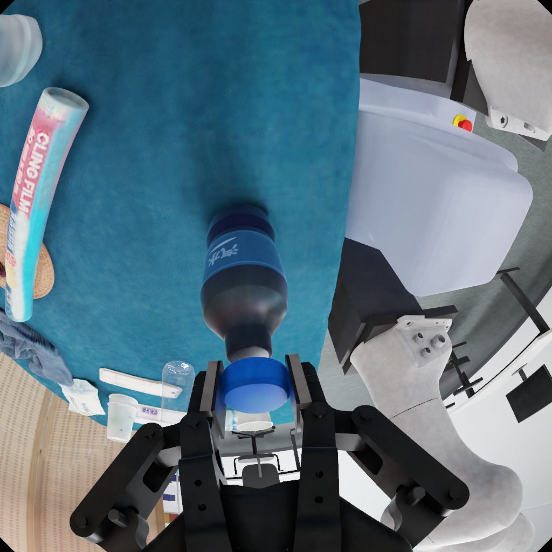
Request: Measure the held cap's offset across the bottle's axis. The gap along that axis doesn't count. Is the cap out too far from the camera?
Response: No
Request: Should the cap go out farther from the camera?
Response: Yes
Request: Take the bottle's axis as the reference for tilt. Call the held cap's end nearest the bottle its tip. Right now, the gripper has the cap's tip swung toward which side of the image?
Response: Right
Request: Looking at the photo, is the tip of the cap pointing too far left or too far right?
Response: It's pointing too far right.
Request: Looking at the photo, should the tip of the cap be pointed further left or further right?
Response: It should be pointed further left.
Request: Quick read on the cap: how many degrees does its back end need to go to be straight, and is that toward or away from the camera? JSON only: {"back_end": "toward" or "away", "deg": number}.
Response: {"back_end": "away", "deg": 11}
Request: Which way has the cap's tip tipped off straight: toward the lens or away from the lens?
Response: Away from the lens, by 11°.
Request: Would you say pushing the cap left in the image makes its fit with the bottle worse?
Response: No
